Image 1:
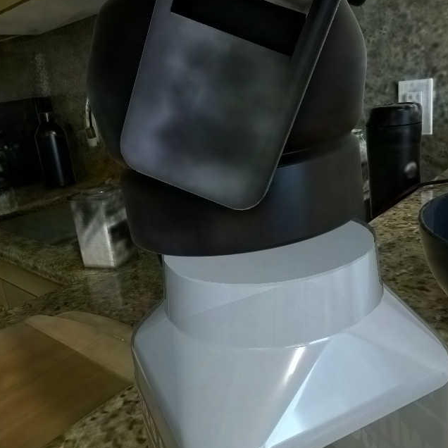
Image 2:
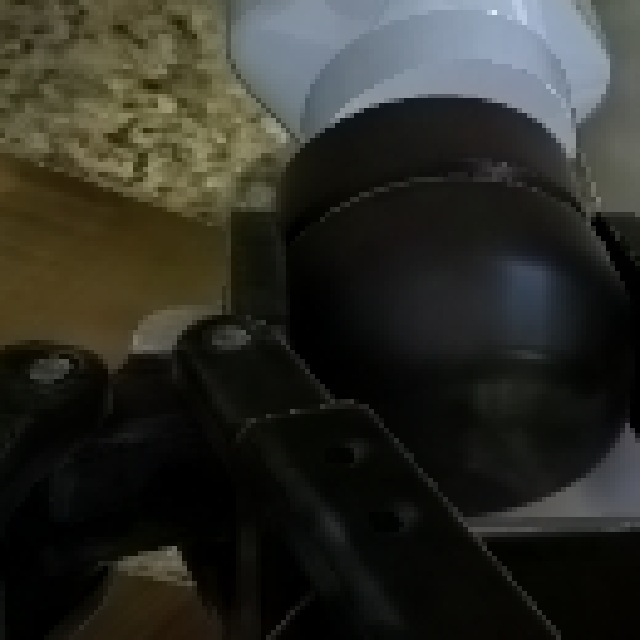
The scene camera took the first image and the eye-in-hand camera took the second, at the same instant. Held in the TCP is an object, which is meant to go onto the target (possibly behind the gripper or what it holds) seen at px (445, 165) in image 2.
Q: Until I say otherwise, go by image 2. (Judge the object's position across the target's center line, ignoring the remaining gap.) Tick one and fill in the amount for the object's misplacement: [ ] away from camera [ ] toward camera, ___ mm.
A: Away from camera, 3.2 mm

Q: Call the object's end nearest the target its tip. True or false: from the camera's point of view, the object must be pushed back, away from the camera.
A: False

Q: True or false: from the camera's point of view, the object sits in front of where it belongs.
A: False

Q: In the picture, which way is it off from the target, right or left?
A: left

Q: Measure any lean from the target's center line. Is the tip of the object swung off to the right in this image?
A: Yes.

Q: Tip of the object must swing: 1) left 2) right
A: 1

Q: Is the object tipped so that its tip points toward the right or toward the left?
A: Its tip points toward the right.

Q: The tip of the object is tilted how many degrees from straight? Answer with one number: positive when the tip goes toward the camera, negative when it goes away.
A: +2°

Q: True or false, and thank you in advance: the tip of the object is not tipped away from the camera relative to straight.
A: True

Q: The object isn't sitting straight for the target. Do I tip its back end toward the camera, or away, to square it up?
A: Toward
